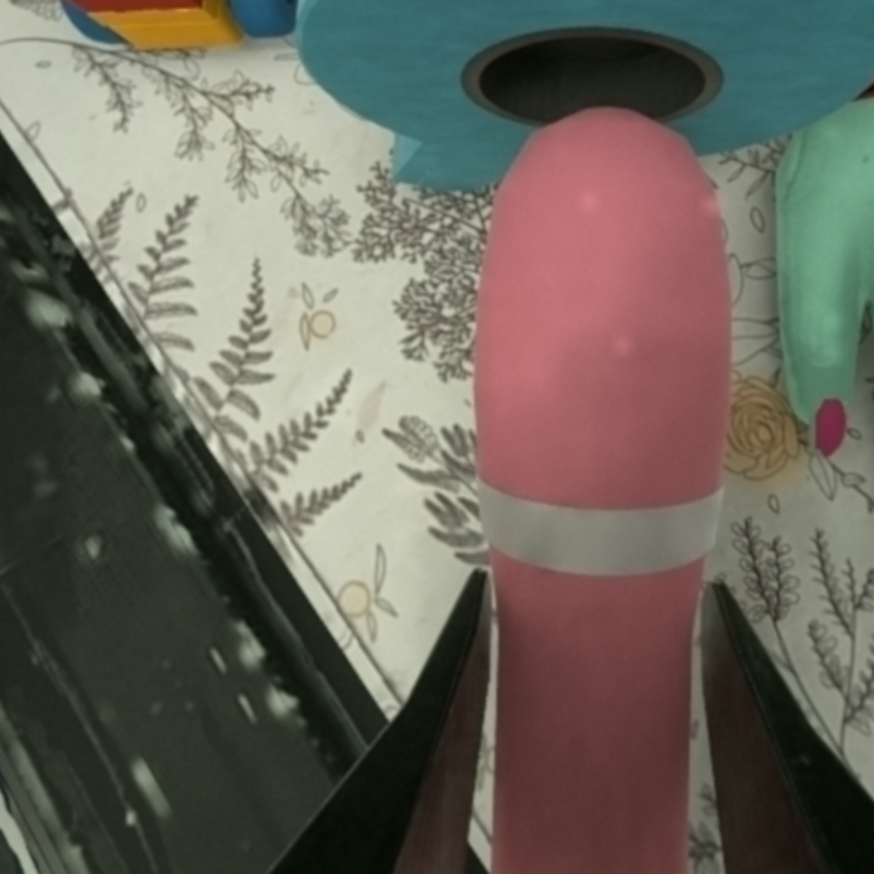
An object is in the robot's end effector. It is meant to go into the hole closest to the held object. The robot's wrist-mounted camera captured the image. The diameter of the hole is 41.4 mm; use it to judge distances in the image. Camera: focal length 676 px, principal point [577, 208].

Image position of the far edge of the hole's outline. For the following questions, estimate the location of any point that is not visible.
[592, 127]
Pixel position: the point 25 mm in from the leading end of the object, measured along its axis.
[605, 244]
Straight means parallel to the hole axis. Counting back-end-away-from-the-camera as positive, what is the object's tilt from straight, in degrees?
7 degrees
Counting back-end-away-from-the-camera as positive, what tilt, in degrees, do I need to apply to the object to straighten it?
-7 degrees
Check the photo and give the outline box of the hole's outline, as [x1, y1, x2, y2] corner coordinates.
[478, 36, 704, 127]
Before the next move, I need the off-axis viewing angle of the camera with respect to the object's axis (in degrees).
76°
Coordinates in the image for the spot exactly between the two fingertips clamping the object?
[596, 570]
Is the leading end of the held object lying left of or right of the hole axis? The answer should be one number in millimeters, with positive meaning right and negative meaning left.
3.2
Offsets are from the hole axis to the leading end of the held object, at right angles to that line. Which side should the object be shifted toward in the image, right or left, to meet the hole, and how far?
Left, 3.2 mm
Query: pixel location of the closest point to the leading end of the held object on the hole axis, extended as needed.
[591, 102]
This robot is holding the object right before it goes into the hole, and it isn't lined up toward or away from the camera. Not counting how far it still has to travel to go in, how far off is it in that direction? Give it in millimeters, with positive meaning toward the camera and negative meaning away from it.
-6.7 mm
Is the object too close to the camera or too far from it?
Too far
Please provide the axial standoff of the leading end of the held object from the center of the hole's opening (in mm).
2.6 mm
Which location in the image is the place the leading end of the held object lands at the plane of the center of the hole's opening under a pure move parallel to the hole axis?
[608, 102]
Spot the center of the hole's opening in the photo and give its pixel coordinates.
[591, 89]
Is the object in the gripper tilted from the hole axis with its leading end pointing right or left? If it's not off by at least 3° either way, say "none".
none
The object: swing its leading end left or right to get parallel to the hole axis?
left
